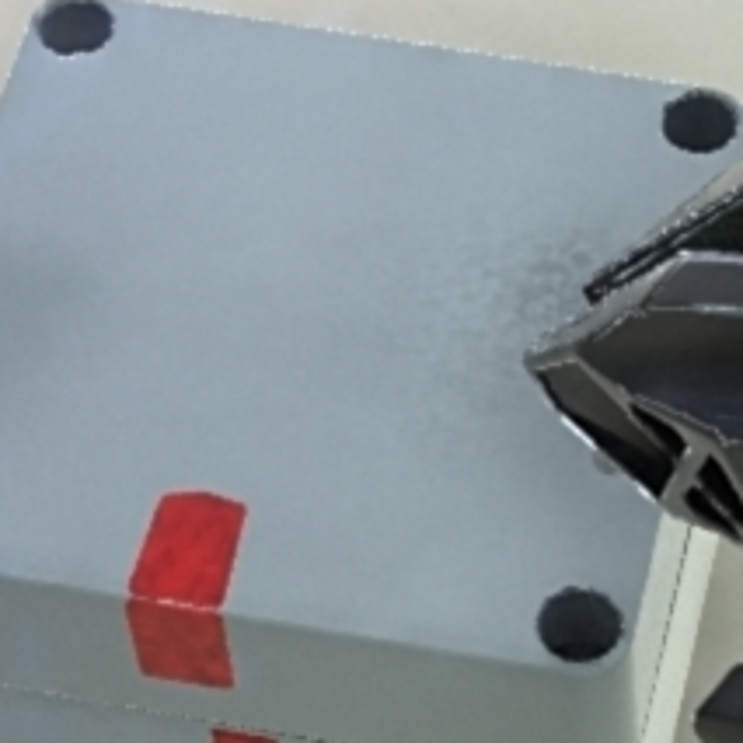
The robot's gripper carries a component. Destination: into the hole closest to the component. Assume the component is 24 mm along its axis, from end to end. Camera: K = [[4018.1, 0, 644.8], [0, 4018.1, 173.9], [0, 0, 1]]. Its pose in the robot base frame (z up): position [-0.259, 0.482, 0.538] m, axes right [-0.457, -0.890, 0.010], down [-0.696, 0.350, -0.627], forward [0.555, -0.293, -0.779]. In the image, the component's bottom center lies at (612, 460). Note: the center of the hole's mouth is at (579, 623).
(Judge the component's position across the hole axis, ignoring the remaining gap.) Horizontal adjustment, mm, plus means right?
-3.1 mm
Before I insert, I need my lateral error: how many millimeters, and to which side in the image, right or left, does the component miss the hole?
3.1 mm, right
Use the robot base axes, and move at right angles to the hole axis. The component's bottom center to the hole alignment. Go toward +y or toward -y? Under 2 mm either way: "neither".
+y
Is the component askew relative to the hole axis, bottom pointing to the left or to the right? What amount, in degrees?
Hard to tell from this view: probably between 24° left and 10° right. A closer look or another angle would help.
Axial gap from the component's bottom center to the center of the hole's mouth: 16.3 mm
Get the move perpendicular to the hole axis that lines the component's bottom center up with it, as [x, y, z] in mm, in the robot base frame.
[-5.3, 6.2, 0.0]
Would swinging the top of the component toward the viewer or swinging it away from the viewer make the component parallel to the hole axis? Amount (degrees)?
Unclear from this view: probably between 13° toward and 21° away. A closer look or another angle would help.
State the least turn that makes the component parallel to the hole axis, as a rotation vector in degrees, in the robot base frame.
[-2, 5, 0]
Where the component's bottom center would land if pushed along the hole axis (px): (612, 557)
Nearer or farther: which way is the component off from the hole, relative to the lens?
Farther
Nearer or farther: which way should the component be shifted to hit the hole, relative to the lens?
Nearer
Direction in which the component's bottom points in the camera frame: [-0.08, 0.58, 0.81]
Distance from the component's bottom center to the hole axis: 8.1 mm
